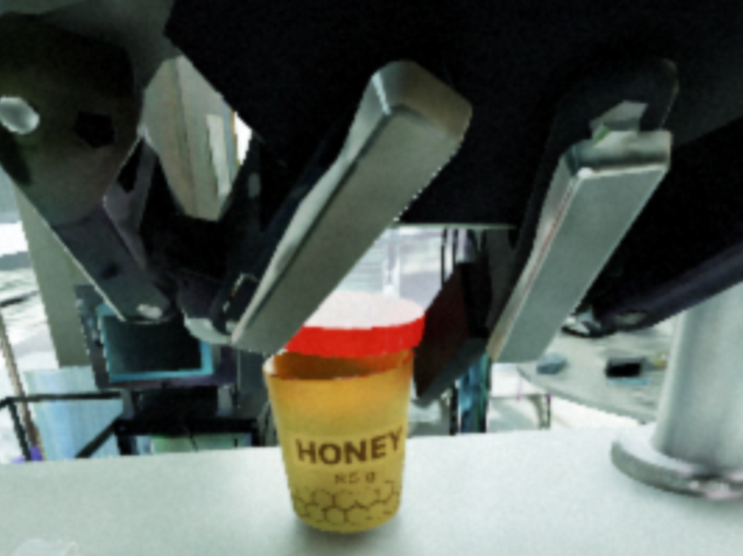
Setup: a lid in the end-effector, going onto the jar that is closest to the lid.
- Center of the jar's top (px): (335, 356)
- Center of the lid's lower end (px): (334, 332)
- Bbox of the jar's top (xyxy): [262, 336, 414, 380]
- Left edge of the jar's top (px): (262, 363)
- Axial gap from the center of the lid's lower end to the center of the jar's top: 7.7 mm
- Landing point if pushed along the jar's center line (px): (336, 356)

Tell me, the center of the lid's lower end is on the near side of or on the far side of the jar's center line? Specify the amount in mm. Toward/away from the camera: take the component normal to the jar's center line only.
Unclear from this view: somewhere between 11.0 mm to the near side and 2.0 mm to the far side. A closer look or another angle would help.

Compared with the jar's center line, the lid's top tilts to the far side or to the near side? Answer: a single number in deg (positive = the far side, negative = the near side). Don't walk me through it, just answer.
-1

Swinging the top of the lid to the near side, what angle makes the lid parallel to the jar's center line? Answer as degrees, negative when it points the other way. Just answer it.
-1

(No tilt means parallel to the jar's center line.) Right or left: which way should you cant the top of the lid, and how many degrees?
Left, 8 degrees
